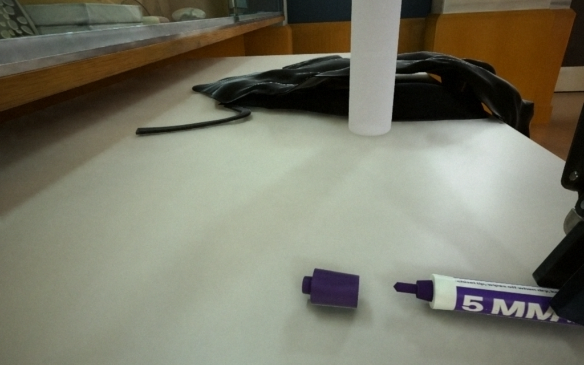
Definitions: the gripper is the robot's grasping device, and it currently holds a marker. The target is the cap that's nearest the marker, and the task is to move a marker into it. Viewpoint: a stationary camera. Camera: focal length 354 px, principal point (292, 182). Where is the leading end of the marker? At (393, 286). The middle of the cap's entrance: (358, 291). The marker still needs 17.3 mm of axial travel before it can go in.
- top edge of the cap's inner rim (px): (359, 280)
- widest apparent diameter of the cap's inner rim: 22 px
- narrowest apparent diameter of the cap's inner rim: 0 px
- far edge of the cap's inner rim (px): (358, 291)
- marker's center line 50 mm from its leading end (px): (497, 298)
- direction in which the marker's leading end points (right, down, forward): [-0.98, -0.07, 0.19]
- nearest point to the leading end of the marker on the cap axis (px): (393, 296)
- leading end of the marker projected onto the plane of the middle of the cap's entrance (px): (359, 282)
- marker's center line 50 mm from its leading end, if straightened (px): (497, 299)
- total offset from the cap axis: 0.0066 m
